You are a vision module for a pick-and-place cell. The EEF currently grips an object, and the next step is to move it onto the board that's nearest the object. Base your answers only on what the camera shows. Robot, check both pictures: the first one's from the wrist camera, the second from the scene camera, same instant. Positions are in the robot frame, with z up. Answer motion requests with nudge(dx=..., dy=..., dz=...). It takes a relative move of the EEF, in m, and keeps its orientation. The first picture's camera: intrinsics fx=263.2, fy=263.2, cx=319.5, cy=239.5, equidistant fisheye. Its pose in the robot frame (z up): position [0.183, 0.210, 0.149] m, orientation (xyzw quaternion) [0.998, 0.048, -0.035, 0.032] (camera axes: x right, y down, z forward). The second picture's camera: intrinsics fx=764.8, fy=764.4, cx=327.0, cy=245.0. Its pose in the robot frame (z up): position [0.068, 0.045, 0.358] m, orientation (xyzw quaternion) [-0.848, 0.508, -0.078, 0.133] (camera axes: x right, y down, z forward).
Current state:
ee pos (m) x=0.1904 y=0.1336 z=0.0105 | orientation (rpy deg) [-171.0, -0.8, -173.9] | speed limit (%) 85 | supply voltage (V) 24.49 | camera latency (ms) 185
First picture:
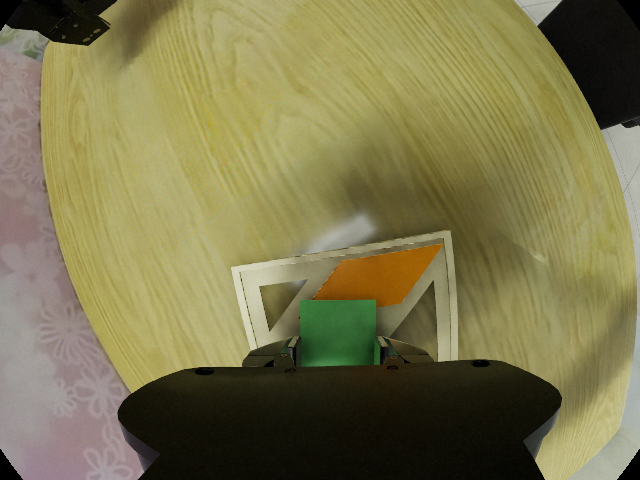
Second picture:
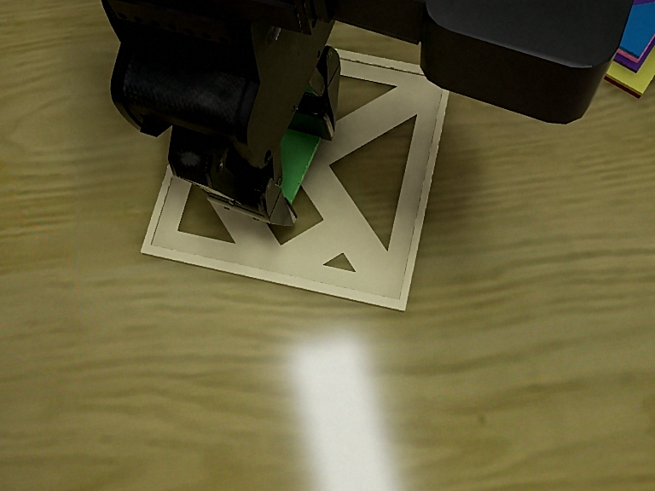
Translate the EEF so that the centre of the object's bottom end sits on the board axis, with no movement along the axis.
nudge(dx=0.0131, dy=-0.0135, dz=0.0000)
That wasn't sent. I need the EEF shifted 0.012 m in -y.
nudge(dx=0.0000, dy=-0.0120, dz=0.0000)
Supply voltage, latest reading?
24.49 V
